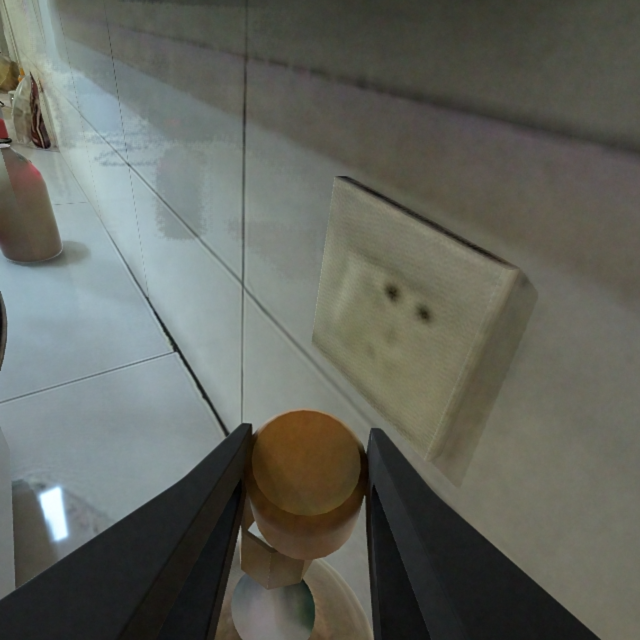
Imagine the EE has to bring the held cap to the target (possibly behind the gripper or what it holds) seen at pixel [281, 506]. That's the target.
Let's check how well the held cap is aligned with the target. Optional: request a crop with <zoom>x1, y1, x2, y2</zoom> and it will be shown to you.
<zoom>200, 360, 430, 590</zoom>
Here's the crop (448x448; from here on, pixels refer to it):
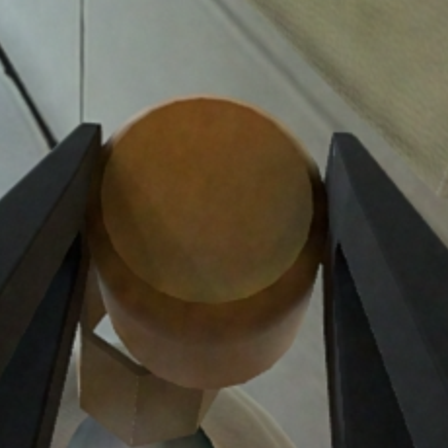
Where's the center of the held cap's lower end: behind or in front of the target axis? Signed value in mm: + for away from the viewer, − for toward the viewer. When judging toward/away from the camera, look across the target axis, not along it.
+0.8
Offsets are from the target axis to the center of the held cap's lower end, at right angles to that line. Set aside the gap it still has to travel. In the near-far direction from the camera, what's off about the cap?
It's too far from the camera.
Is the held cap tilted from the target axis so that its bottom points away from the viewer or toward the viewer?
away
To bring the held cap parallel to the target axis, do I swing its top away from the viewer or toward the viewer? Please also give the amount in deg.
away, 11°
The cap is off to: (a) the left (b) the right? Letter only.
b
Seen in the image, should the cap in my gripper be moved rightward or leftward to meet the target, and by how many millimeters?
Leftward, 7.3 mm
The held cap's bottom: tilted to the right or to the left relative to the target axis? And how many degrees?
right, 1°
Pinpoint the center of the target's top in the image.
(159, 284)
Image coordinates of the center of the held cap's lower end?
(206, 270)
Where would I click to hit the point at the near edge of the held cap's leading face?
(191, 390)
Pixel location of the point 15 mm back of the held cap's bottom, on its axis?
(212, 233)
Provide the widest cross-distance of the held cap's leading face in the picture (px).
218 px
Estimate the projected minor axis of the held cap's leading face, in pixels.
208 px
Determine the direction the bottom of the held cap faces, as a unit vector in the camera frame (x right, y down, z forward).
[-0.09, 0.70, 0.71]
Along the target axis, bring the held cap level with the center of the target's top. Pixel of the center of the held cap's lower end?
(203, 286)
